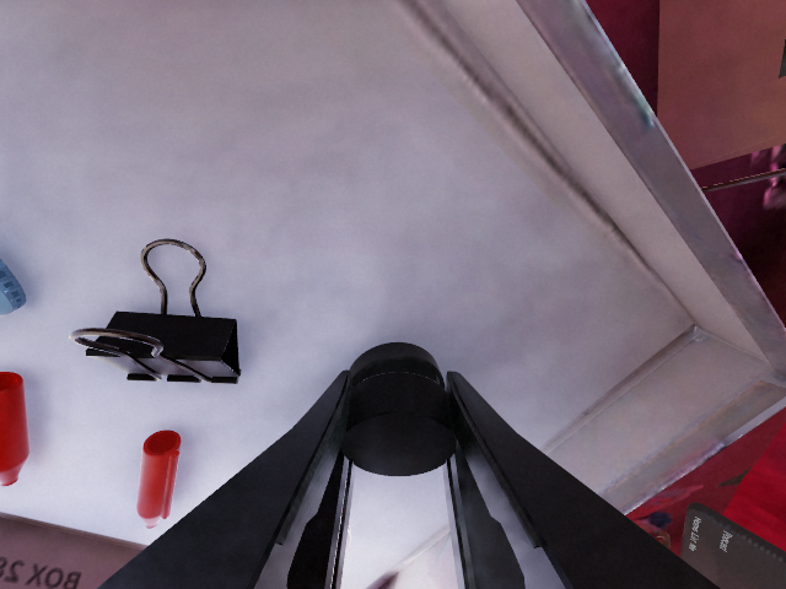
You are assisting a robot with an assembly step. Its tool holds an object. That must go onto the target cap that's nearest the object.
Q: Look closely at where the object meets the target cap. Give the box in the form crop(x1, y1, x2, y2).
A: crop(320, 310, 490, 480)
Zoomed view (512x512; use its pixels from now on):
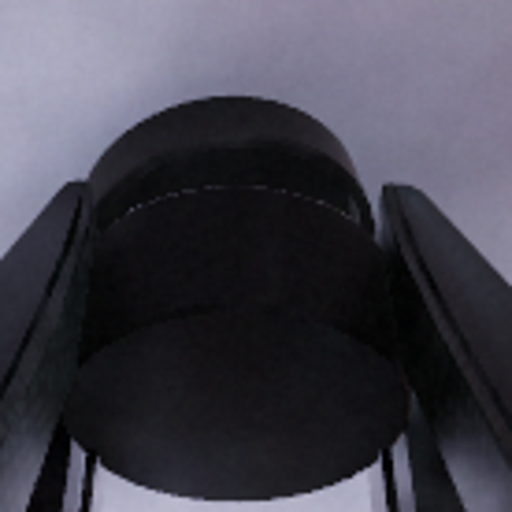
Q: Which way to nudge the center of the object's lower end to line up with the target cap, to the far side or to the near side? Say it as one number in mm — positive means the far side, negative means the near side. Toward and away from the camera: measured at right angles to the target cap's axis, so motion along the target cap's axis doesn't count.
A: -0.3
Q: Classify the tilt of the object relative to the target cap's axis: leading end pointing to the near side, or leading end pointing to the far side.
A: Near side
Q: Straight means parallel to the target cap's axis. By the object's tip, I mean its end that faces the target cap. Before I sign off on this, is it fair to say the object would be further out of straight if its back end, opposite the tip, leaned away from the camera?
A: Yes
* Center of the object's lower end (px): (234, 290)
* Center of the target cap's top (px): (229, 260)
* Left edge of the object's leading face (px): (80, 302)
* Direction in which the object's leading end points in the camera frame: [0.00, -0.56, 0.83]
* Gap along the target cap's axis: 3.9 mm
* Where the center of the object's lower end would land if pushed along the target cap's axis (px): (229, 262)
